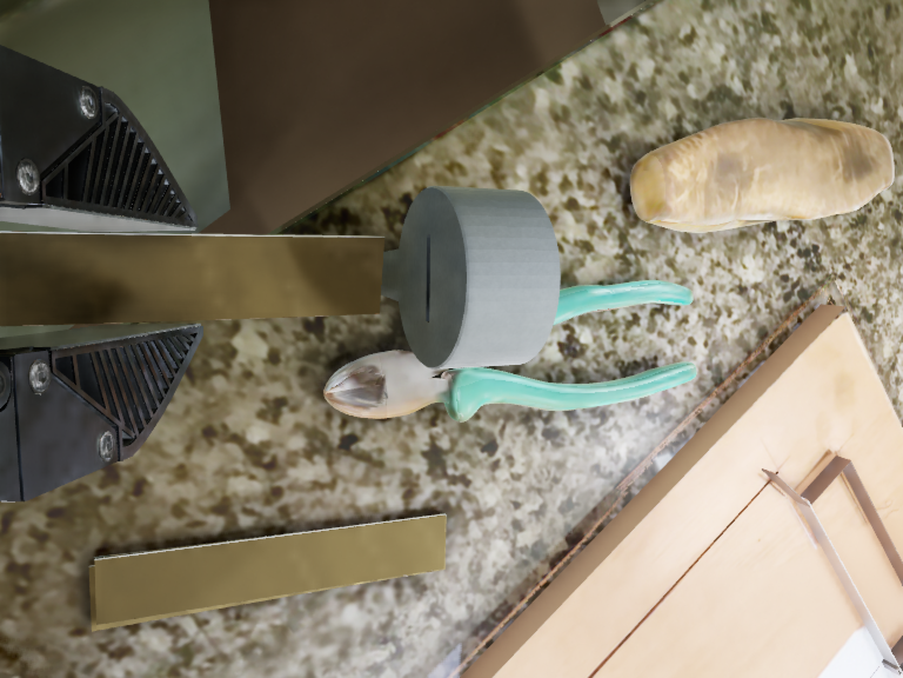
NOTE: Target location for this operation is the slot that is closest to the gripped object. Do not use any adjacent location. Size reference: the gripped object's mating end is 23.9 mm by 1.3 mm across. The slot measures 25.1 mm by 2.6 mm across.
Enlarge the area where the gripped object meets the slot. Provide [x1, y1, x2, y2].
[70, 110, 480, 520]
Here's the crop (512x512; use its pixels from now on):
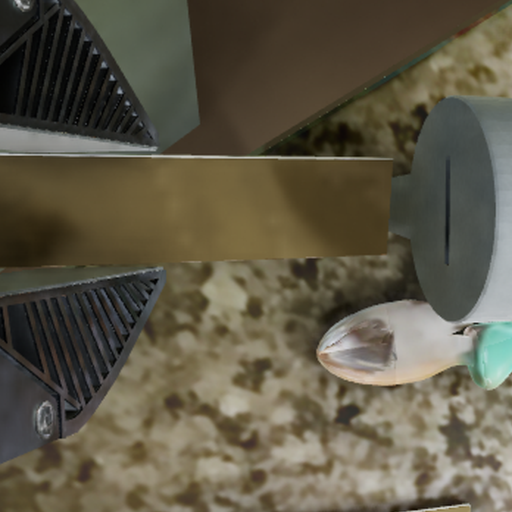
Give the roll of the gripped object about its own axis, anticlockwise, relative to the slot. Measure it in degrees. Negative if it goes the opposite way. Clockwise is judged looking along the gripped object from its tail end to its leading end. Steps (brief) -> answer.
Across its leading end, its midline runs from (386, 253) to (392, 158)
Matched to the slot, that would run from (389, 255) to (389, 157)
So it's rolled about 12° clockwise
Answer: -12
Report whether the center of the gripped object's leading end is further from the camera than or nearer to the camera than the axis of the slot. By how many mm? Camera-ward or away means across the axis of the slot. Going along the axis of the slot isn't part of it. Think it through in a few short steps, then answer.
Leading end at (389, 206), slot at (447, 210)
Gap along the axis ≈ 9.5 mm
Pushed straight in, it lands at (426, 206)
Its miss has a component of 20.9 px further from the camera
Scale that way ≈ 1.59 px/mm
Offset = 20.9 / 1.59 = 13.1 mm
Answer: Further, 13.1 mm
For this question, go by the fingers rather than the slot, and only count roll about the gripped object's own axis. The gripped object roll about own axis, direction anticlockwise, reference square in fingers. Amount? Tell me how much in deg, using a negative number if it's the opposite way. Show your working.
Across its leading end, its midline runs from (386, 253) to (392, 158)
Square in the fingers, that would run from (390, 255) to (388, 157)
So it's rolled about 14° clockwise
Answer: -14
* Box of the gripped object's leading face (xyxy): [385, 158, 393, 254]
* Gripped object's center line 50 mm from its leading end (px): (170, 208)
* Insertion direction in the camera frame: [0.91, -0.04, 0.41]
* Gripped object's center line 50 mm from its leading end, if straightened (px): (170, 207)
